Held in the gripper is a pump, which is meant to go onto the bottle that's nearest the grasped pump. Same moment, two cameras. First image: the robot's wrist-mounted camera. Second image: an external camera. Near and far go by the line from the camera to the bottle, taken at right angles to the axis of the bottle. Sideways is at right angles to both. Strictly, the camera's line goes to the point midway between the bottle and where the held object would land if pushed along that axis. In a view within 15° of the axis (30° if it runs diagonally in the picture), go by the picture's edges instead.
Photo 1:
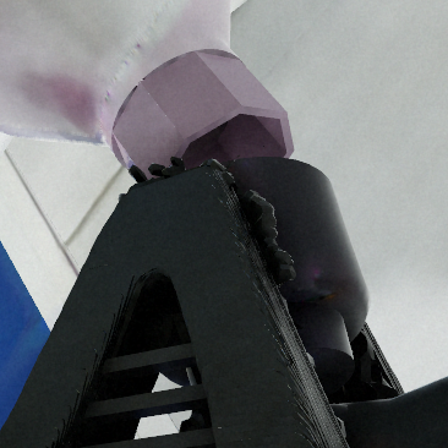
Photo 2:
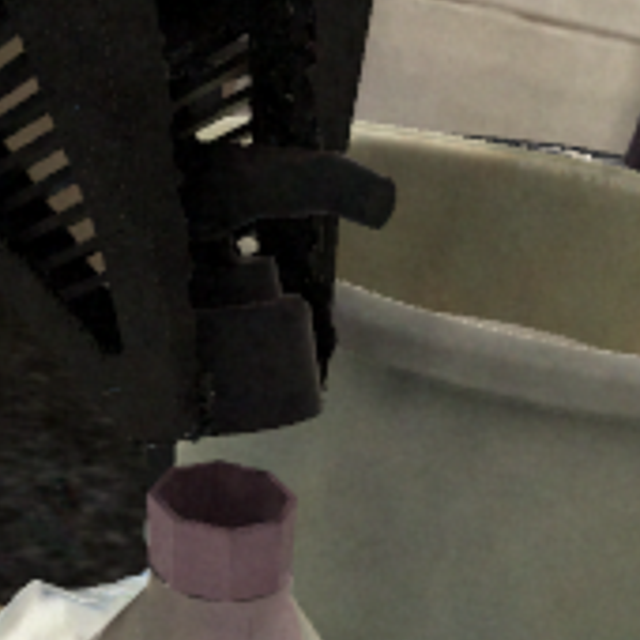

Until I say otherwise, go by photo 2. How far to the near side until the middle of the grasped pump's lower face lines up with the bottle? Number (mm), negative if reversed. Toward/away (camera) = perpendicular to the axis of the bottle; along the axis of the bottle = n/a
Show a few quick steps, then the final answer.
Photo 2: leading end at (235, 417), bottle at (224, 495)
Photo 1: leading end at (229, 222), bottle at (227, 169)
Let g be the gap along the axis, d the offset away from photo 2's camera, and s the offset to the right in photo 2
s ≈ 1.2 mm
In photo 2 it looks 13.2 mm out along the axis: 0.87 g + 0.49 d = 13.2
In photo 1 it looks 6.0 mm out along the axis: 0.82 g - 0.38 d - 0.42 s = 6.0
Solving: g = 11.2 mm, d = 7.1 mm
Final answer: 7.1
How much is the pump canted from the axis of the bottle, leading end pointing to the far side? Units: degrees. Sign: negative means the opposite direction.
-14
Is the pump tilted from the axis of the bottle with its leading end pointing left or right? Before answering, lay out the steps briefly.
Leading end at (235, 417)
30 mm back along its center line: (204, 228)
If it were straight, that would be at (243, 237)
The difference has a component of 39.8 px left
At about 6.54 px/mm, that's 39.8 / 6.54 = 6.1 mm
Its tail end leans asin(6.1 / 30) = 12° that way, so its leading end points right
Final answer: Right
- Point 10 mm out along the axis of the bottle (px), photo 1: (262, 213)
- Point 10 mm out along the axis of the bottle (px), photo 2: (226, 442)
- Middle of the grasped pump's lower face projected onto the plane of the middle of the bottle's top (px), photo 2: (232, 476)
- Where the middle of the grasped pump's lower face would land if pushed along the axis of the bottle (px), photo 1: (190, 171)
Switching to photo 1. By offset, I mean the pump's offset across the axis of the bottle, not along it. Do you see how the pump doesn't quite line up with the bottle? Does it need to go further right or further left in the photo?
It needs to go further right.
